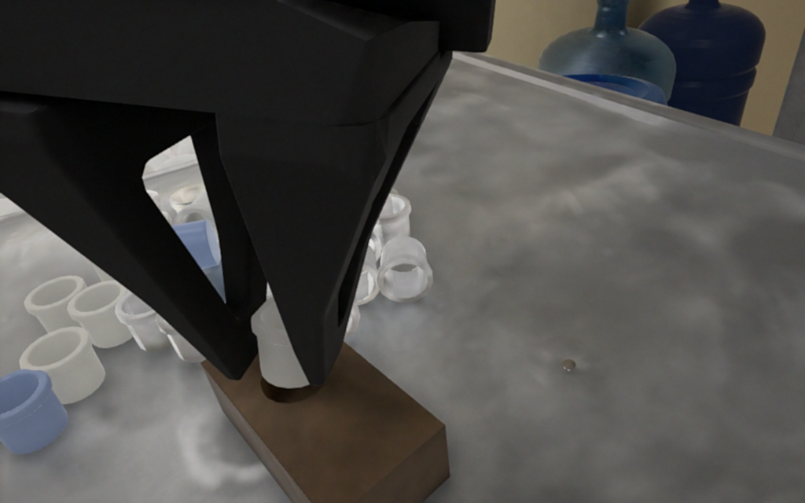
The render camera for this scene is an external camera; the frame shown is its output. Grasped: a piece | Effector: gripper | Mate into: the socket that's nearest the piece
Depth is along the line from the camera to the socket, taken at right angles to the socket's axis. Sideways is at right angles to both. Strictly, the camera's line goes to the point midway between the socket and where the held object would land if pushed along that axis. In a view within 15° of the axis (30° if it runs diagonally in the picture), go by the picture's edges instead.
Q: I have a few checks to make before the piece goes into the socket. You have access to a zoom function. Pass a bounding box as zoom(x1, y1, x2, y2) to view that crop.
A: zoom(220, 310, 340, 430)
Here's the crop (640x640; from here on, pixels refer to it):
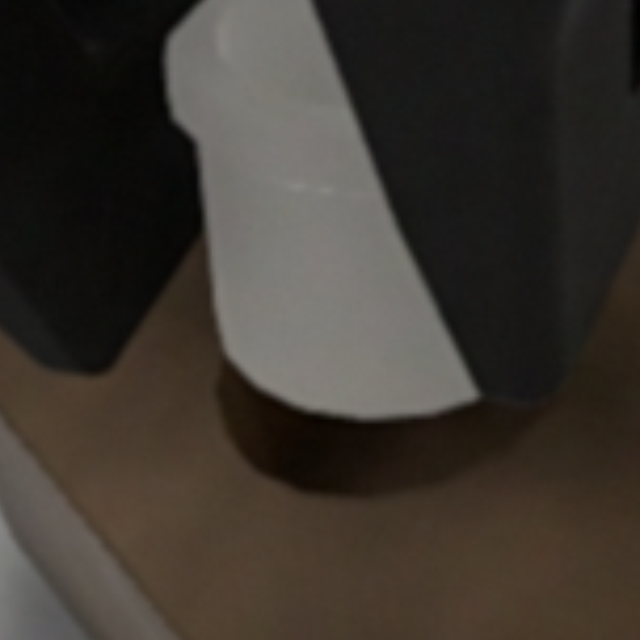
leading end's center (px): x=397, y=310
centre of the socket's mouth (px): x=400, y=349
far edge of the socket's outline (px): x=362, y=231
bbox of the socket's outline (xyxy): [214, 217, 584, 497]
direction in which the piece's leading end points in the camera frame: [-0.06, 0.91, 0.42]
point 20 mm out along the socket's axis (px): x=302, y=47
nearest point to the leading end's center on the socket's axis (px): x=388, y=311
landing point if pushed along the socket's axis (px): x=409, y=348

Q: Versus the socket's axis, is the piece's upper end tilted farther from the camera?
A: yes

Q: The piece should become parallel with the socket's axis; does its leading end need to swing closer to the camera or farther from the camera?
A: farther

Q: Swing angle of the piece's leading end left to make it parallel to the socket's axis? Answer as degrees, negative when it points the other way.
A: -12

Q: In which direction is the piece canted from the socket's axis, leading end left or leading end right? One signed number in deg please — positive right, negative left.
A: -12
